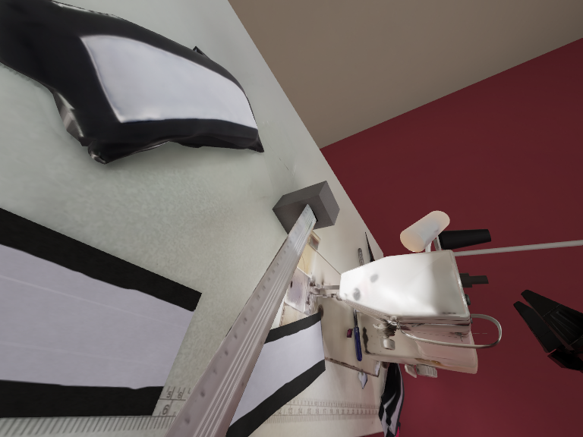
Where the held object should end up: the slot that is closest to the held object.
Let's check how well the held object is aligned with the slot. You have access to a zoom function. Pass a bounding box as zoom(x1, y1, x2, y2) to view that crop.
zoom(260, 180, 360, 280)
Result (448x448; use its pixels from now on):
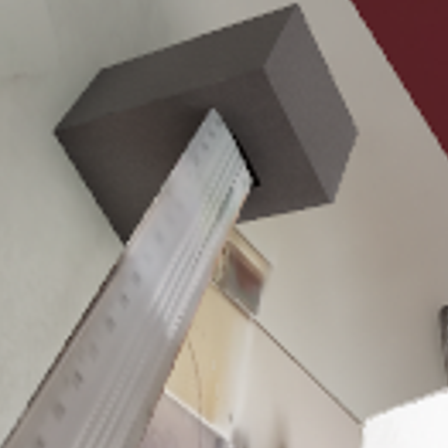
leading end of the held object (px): x=233, y=145
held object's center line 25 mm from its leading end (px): x=217, y=176
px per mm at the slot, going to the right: 3.0
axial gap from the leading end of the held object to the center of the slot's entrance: 4 mm
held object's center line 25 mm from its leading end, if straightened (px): x=210, y=190
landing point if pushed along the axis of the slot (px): x=236, y=139
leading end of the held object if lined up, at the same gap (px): x=234, y=155
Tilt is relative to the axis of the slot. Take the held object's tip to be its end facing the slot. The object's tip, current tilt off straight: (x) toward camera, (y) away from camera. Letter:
y
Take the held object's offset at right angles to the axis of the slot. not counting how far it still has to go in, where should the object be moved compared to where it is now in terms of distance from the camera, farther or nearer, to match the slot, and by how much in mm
farther, 3 mm
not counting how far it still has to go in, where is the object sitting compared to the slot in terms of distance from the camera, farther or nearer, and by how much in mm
nearer, 3 mm
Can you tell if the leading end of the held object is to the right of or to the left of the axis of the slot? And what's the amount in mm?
2 mm left
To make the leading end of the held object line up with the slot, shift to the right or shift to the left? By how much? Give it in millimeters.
2 mm right
